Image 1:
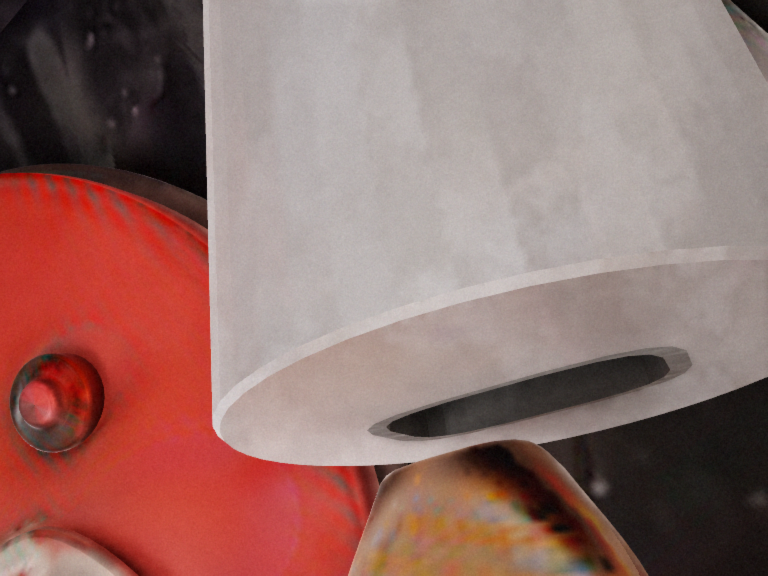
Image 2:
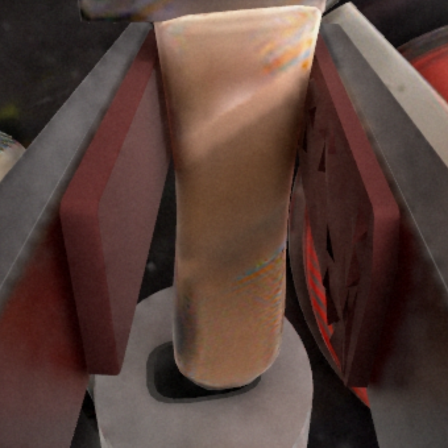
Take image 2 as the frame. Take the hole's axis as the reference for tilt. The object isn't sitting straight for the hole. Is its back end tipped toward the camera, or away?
Toward
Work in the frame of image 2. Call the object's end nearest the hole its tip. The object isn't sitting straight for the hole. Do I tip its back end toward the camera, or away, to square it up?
Away
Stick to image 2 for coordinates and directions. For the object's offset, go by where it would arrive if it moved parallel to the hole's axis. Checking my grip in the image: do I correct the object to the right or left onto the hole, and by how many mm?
Left, 6 mm
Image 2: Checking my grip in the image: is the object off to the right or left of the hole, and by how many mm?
Right, 6 mm
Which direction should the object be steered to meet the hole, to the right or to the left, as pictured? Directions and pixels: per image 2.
It should be steered to the left.
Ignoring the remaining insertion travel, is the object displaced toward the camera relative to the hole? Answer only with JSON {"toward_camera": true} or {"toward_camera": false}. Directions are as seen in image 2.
{"toward_camera": true}
